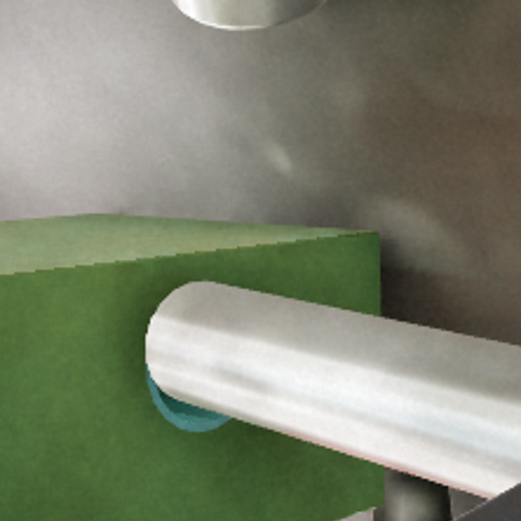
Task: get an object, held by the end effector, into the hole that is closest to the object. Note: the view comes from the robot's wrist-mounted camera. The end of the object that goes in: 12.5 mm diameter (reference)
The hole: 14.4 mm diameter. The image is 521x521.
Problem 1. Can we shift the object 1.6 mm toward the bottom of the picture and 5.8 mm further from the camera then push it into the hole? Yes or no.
No. Tilt the object's back end 3.9 degrees toward the top of the picture and 5.7 degrees further from the camera, pivoting on its leading end. Then make that move, and guide it straight in.
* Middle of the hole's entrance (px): (205, 356)
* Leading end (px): (190, 339)
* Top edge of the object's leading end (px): (202, 279)
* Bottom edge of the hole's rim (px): (194, 423)
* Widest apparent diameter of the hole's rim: 133 px
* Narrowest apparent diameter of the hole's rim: 100 px
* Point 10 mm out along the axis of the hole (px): (270, 366)
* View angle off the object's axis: 35.6 degrees
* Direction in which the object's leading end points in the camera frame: [-0.70, -0.12, 0.70]
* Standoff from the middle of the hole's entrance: 3.7 mm
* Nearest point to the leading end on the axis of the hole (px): (228, 360)
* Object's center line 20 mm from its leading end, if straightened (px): (329, 359)
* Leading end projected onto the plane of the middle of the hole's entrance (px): (166, 336)
